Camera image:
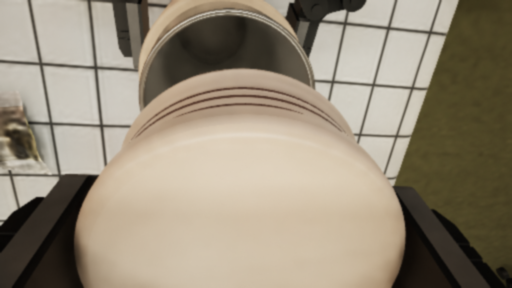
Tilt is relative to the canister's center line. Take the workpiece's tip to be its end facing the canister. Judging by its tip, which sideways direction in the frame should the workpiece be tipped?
Left
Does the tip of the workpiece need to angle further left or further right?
Further left
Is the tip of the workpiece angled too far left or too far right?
Too far right
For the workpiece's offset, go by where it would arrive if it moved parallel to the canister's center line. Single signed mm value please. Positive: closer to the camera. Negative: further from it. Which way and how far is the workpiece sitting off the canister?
-13.9
